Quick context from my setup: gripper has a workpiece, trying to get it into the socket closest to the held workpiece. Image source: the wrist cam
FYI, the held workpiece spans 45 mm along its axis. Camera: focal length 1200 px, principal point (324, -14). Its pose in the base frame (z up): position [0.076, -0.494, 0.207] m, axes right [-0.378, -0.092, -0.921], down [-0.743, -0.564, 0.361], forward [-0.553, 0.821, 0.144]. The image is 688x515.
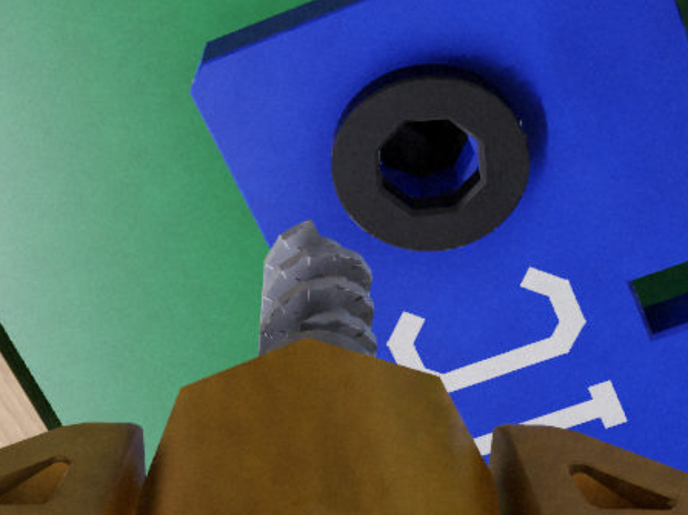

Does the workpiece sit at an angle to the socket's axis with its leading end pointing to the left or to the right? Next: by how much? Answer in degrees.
left, 1 deg

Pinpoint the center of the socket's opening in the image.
(430, 167)

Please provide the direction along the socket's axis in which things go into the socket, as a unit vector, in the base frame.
[-0.27, 0.96, 0.00]

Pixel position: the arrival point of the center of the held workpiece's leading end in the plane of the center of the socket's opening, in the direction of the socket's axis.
(321, 123)

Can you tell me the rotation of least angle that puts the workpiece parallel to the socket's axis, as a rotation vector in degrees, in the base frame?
[-1, 0, 1]

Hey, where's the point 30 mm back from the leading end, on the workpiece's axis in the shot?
(316, 496)

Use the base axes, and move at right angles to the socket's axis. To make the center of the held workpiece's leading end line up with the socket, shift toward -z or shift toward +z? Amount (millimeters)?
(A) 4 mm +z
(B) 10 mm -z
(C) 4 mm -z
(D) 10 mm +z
B

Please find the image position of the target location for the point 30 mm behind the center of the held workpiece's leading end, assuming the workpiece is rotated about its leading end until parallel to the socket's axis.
(310, 492)

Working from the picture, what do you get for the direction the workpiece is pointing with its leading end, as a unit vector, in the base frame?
[-0.25, 0.97, 0.01]

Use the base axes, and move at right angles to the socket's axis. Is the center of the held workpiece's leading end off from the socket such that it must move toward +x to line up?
no

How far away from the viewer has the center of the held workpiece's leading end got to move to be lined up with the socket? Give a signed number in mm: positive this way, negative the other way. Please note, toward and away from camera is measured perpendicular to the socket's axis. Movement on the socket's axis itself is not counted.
7

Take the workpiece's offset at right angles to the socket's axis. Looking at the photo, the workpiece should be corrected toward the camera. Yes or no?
No

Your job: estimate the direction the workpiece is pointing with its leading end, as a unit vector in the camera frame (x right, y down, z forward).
[0.00, -0.35, 0.94]

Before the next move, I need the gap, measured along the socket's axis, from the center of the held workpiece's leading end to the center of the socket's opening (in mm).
29 mm

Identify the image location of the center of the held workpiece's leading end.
(317, 261)
